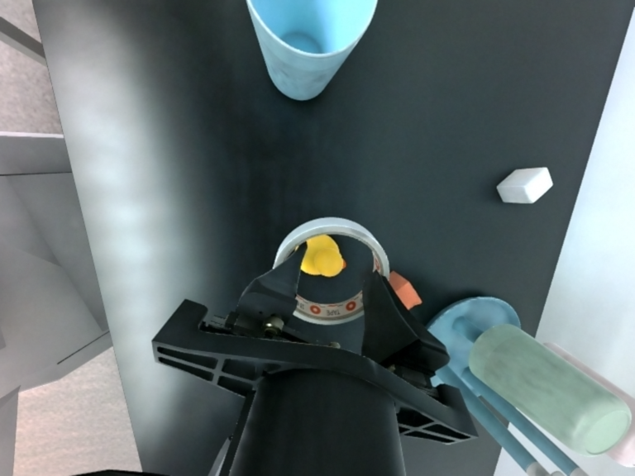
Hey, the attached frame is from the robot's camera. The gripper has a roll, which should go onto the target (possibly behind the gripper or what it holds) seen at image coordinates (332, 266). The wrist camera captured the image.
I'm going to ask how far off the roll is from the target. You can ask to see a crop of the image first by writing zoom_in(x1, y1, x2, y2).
zoom_in(250, 200, 400, 350)
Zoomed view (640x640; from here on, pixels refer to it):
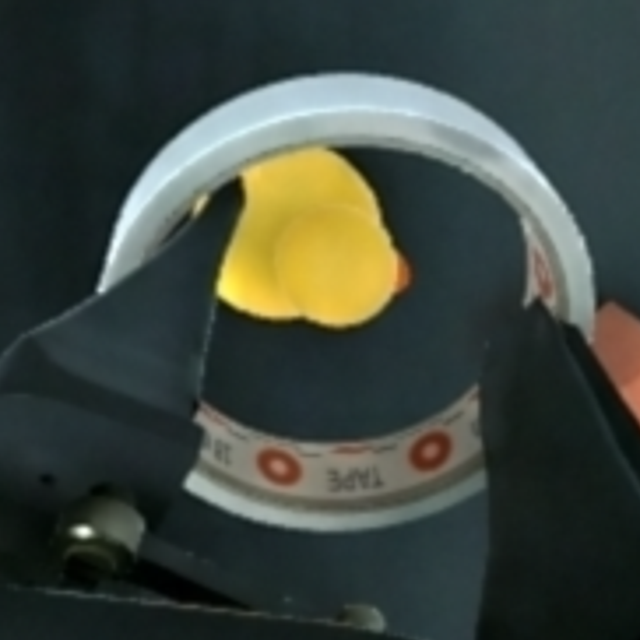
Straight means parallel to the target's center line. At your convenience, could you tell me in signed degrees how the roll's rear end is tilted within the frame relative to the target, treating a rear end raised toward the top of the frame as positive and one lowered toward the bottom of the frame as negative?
-11°
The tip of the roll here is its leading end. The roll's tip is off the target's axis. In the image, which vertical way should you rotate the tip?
Down
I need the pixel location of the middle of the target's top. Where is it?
(351,283)
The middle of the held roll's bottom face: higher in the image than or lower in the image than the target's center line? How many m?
higher, 0.0055 m
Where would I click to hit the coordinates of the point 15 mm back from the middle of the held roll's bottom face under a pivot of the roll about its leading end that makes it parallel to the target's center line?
(358,320)
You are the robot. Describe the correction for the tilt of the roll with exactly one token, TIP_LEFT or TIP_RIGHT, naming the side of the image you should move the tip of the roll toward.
TIP_LEFT
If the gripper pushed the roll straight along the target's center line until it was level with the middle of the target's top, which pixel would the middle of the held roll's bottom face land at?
(319,261)
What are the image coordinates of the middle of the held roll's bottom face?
(338,290)
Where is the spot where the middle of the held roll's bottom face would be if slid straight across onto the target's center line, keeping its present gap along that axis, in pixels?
(373,314)
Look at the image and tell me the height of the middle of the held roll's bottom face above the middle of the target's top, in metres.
0.0172 m
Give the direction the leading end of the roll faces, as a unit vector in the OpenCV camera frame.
[-0.04, -0.40, 0.92]
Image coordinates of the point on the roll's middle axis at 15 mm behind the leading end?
(346,335)
